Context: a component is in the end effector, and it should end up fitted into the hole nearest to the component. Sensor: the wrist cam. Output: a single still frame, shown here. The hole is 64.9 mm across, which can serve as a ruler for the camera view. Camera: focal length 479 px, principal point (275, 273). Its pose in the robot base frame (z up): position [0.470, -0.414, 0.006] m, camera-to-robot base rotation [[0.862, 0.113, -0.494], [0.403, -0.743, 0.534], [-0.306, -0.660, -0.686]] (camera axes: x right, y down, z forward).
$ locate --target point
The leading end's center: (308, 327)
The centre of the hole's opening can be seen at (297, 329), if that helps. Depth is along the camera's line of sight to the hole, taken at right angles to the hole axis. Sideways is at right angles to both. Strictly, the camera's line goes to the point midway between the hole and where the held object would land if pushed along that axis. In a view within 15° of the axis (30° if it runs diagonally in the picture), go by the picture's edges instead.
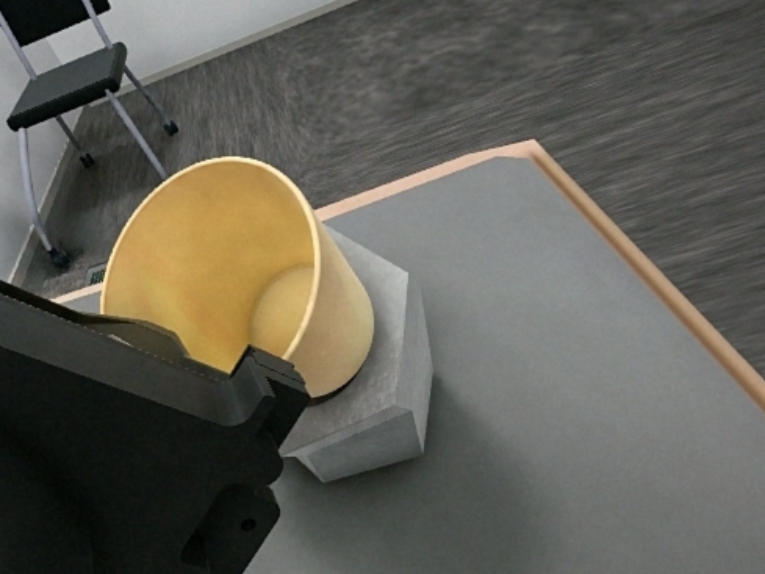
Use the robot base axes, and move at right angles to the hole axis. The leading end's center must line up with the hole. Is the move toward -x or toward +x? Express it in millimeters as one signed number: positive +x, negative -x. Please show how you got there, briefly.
Move toward the bottom of the picture ≈ 3.0 mm, along [-0.24, -0.88, -0.41]
Move further from the camera ≈ 5.1 mm, along [-0.97, 0.21, 0.10]
x: 3.0 × -0.24 + 5.1 × -0.97 = -5.7 mm
So: -5.7
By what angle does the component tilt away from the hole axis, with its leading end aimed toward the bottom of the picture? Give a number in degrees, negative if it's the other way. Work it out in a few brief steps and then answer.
Leading end at (308, 327)
50 mm back along its center line: (245, 299)
If it were straight, that would be at (249, 297)
The difference has a component of 3.6 px toward the bottom of the picture
At about 3.03 px/mm, that's 3.6 / 3.03 = 1.2 mm
Its tail end leans asin(1.2 / 50) = 1° that way, so its leading end points toward the top of the picture
So: -1
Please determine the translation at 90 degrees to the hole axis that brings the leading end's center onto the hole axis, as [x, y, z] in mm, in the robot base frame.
[-5.6, -1.5, -0.7]
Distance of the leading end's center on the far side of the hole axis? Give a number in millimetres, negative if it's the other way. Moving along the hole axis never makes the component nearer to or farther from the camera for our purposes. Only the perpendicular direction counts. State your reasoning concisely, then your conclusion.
Leading end at (308, 327), hole at (297, 329)
Gap along the axis ≈ 1.6 mm
Pushed straight in, it lands at (309, 327)
Its miss has a component of 10.8 px nearer to the camera
Scale that way ≈ 2.13 px/mm
Offset = 10.8 / 2.13 = 5.1 mm
So: -5.1
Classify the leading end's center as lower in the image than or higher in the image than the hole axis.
higher
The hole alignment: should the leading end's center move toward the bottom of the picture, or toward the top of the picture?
down
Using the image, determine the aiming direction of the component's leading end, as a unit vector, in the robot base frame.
[0.03, 0.43, -0.90]
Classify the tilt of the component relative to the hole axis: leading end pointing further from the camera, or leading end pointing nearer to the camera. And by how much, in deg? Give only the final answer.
nearer, 1°
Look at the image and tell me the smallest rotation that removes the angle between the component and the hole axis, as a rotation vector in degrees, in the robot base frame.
[-1, 1, 1]
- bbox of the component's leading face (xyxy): [250, 261, 374, 397]
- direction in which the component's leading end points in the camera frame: [0.47, 0.28, 0.84]
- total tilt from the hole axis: 2°
